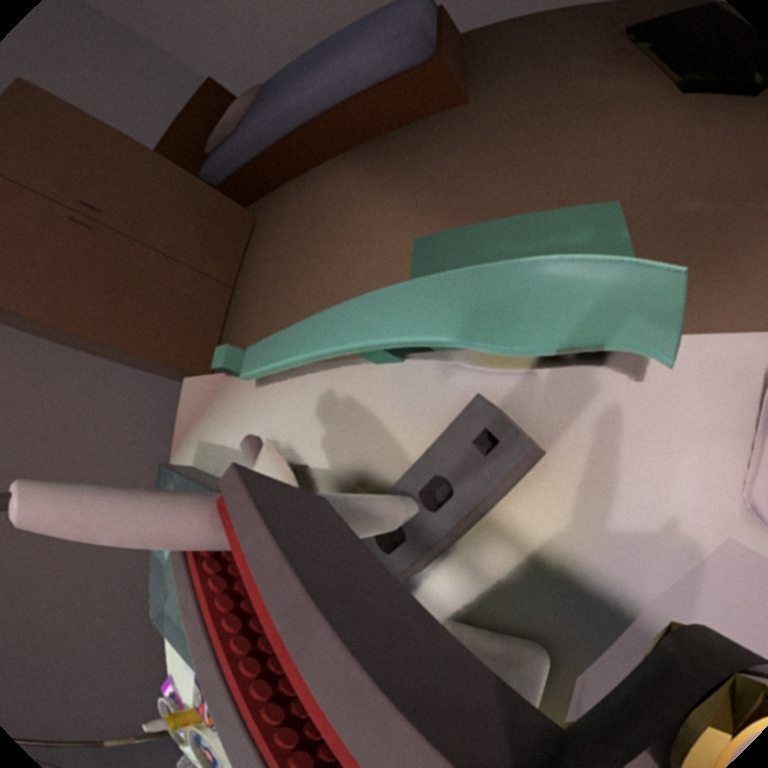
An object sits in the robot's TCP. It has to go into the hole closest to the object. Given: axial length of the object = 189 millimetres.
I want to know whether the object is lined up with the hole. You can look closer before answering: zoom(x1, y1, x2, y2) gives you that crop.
zoom(290, 410, 490, 610)
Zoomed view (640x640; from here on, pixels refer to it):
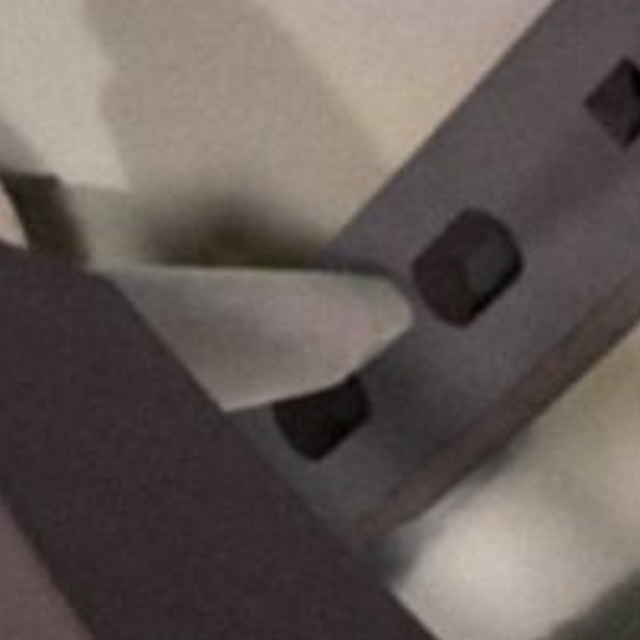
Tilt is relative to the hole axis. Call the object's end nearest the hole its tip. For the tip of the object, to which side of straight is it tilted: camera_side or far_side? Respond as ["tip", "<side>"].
["tip", "far_side"]
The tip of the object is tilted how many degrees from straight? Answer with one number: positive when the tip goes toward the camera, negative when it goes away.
-9.9°
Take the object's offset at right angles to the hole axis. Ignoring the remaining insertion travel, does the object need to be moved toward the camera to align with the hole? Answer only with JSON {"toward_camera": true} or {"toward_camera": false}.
{"toward_camera": true}
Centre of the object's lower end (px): (382, 322)
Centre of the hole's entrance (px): (465, 267)
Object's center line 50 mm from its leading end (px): (202, 343)
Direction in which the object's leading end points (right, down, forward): [0.40, 0.29, 0.87]
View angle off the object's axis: 19.4°
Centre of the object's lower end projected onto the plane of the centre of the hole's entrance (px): (425, 317)
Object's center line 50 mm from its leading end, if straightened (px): (128, 346)
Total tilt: 9.9°
